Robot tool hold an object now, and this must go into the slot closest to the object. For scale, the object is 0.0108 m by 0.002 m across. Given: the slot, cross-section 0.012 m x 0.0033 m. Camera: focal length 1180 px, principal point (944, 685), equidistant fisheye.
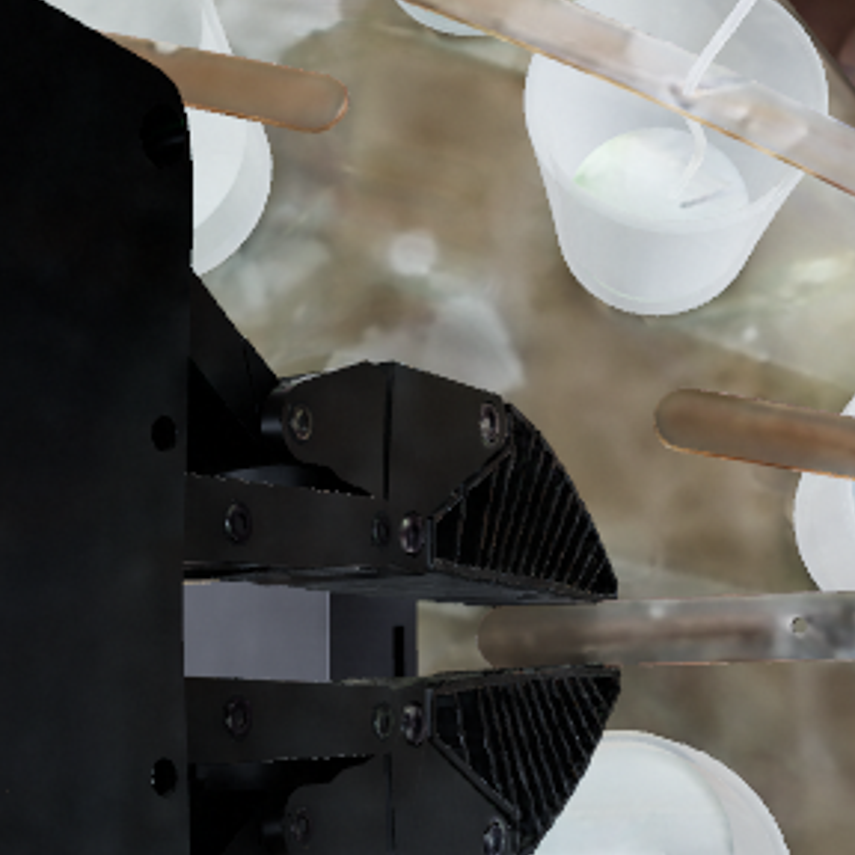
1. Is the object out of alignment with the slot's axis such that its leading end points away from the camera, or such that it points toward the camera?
toward
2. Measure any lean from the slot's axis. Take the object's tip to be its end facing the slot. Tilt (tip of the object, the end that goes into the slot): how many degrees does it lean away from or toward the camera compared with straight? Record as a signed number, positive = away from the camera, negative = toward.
-7.3°
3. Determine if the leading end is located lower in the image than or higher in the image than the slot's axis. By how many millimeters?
3 mm higher
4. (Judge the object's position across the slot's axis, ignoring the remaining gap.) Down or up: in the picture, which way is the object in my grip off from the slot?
up
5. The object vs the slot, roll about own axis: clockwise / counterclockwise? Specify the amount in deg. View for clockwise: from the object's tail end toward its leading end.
1.2° clockwise
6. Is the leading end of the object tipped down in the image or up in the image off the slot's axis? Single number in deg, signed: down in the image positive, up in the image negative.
+0.7
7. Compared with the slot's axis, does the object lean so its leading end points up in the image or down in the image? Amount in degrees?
0.7° down
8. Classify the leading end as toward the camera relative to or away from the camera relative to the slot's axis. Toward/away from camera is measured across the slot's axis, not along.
away
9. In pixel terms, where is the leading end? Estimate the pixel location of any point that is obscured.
(478, 638)
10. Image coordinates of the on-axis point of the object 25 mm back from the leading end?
(611, 633)
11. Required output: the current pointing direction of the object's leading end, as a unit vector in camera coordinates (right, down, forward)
[-0.99, 0.02, 0.10]
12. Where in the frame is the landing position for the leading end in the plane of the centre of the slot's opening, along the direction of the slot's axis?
(404, 640)
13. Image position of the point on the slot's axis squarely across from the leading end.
(472, 657)
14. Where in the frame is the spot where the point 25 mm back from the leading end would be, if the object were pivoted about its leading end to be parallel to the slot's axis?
(603, 635)
